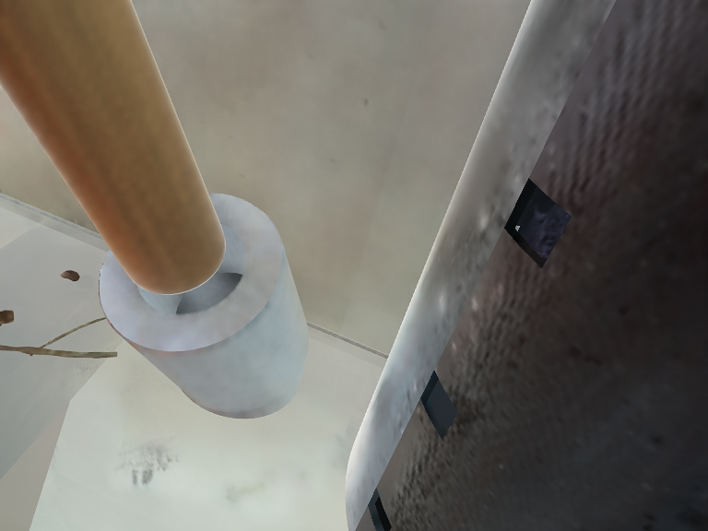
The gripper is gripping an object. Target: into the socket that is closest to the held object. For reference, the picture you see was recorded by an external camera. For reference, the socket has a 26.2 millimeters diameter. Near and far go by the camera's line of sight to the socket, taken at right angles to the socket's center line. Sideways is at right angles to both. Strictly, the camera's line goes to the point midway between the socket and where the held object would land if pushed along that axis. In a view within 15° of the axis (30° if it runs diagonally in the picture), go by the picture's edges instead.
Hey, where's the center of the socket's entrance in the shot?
[191, 265]
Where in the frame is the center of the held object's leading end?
[179, 260]
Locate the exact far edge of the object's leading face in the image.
[161, 232]
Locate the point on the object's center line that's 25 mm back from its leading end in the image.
[142, 180]
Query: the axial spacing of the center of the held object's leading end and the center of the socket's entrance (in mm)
5 mm
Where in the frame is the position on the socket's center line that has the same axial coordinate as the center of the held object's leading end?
[183, 253]
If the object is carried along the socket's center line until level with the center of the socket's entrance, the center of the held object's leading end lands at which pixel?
[187, 271]
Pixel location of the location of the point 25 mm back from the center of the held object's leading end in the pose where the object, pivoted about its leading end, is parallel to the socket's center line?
[134, 191]
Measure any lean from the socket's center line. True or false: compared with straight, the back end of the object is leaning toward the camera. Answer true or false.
false
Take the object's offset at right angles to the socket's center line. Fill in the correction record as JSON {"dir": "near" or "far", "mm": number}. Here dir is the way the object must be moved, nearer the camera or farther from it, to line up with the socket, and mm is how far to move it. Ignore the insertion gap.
{"dir": "far", "mm": 1}
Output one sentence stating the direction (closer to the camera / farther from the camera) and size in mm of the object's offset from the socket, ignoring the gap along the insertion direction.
The object is 1 mm closer to the camera.
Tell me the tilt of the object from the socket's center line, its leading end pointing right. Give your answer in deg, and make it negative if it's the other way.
-5
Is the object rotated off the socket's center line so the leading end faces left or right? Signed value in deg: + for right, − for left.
-5
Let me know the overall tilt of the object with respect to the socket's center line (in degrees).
7 degrees
